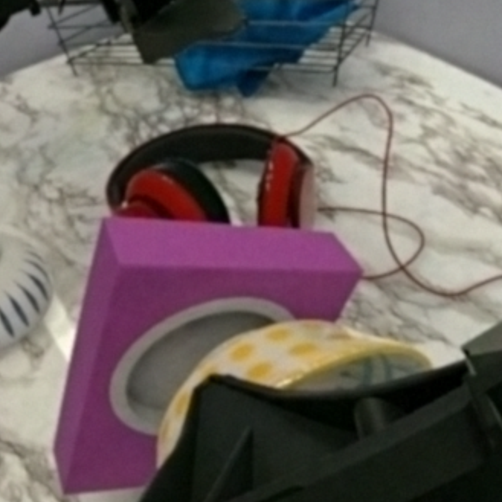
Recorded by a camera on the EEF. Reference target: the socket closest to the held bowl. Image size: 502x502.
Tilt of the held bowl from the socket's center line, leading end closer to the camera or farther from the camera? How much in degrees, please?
Farther, 1 deg

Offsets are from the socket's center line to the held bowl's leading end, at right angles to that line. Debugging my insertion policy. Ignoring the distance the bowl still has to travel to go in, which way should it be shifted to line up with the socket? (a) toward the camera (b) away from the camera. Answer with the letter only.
b

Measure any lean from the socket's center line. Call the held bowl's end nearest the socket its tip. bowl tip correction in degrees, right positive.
5

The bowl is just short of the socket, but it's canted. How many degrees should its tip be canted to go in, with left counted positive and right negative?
-5°

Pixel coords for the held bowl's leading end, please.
(241, 376)

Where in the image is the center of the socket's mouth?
(209, 374)

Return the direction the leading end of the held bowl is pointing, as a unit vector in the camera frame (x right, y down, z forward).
[-0.46, -0.54, 0.70]

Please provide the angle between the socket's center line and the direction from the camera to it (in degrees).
54 deg

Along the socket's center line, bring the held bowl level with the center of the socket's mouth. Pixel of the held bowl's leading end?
(230, 355)

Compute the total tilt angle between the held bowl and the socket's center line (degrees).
6 deg
